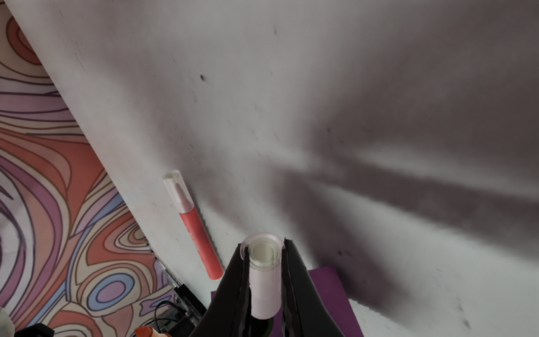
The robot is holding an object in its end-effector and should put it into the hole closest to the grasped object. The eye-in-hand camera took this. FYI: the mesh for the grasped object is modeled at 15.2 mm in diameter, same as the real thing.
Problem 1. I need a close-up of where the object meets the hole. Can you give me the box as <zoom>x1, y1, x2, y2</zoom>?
<zoom>200, 207, 330, 337</zoom>
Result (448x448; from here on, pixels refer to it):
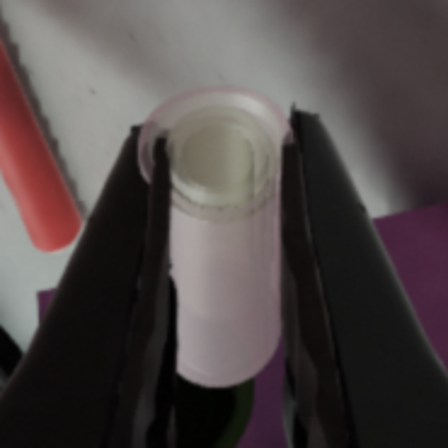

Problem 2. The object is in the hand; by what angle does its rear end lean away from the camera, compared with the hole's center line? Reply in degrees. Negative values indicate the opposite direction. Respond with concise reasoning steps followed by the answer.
Leading end at [218, 320]
30 mm back along its center line: [217, 183]
If it were straight, that would be at [216, 196]
The difference has a component of 13.1 px away from the camera
At about 9.35 px/mm, that's 13.1 / 9.35 = 1.4 mm
Its rear end leans asin(1.4 / 30) = 3° that way, so its leading end points towards the camera
Answer: 3

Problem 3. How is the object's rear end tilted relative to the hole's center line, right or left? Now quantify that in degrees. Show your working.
Leading end at [218, 320]
30 mm back along its center line: [217, 183]
If it were straight, that would be at [216, 196]
The difference has a component of 1.9 px right
At about 10.05 px/mm, that's 1.9 / 10.05 = 0.2 mm
Its rear end leans asin(0.2 / 30) = 0° that way
Answer: 0 deg

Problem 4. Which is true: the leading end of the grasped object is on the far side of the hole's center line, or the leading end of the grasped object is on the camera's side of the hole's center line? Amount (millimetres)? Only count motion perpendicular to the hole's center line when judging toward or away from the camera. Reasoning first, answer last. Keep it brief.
Leading end at [218, 320], hole at [171, 387]
Gap along the axis ≈ 8.2 mm
Pushed straight in, it lands at [218, 346]
Its miss has a component of 35.8 px away from the camera
Scale that way ≈ 8.56 px/mm
Offset = 35.8 / 8.56 = 4.2 mm
Answer: far side, 4.2 mm

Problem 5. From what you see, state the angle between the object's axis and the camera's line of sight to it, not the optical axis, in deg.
24 deg

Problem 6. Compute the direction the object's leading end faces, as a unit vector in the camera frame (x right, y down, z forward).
[-0.01, 0.77, 0.64]
